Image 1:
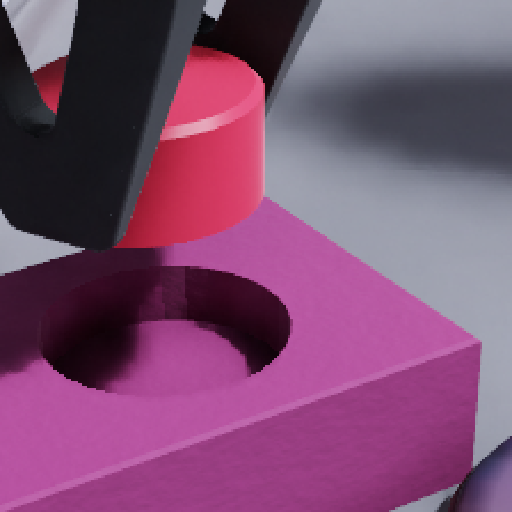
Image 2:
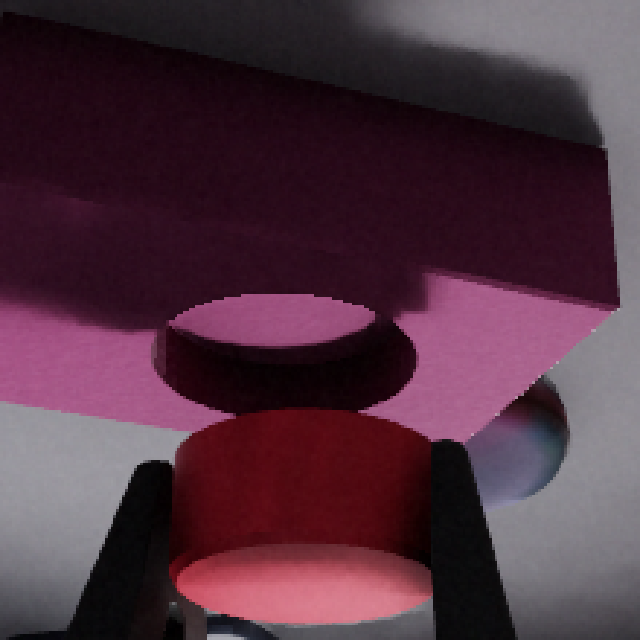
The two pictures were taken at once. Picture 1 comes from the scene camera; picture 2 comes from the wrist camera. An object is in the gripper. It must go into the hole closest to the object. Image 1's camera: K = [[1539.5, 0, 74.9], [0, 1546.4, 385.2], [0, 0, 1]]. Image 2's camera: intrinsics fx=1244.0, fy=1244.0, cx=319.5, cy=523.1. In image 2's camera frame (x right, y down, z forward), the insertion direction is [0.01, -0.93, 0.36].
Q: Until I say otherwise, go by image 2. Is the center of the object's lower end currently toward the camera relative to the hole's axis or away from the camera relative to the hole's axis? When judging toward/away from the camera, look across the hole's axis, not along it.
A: toward

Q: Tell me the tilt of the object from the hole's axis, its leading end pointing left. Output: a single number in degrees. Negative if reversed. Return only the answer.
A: 1

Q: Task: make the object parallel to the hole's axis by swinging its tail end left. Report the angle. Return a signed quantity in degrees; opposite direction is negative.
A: 1

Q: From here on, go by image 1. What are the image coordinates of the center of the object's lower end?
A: (142, 192)

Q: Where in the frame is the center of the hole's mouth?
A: (163, 326)

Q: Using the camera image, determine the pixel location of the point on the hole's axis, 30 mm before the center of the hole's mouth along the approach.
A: (151, 101)

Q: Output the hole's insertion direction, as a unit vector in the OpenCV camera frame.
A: [0.08, 0.84, 0.54]

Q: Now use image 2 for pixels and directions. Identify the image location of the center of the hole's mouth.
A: (284, 363)

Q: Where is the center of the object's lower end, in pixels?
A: (308, 467)

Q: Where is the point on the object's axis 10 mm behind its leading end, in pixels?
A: (307, 552)

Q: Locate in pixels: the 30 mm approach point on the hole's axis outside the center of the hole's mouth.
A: (278, 602)

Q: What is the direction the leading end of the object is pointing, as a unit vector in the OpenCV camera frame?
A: [0.00, -0.93, 0.36]

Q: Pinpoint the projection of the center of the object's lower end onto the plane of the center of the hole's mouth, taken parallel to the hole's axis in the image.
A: (310, 342)

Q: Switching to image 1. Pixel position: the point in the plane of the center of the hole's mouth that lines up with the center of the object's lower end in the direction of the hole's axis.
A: (148, 304)
